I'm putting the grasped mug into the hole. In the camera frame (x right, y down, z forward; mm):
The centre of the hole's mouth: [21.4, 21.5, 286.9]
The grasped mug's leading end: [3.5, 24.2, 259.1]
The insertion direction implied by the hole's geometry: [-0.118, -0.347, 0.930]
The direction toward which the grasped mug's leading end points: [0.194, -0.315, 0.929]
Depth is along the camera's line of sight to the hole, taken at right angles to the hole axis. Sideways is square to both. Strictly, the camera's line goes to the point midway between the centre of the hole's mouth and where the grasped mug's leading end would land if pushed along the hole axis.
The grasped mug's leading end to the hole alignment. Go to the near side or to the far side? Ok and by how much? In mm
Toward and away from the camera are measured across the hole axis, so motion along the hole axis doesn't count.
13.8 mm to the far side
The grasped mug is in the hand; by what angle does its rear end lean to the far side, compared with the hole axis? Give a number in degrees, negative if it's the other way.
-7.9
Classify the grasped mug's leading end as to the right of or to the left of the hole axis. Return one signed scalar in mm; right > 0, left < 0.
-17.4
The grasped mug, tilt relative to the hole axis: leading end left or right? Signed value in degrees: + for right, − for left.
16.3
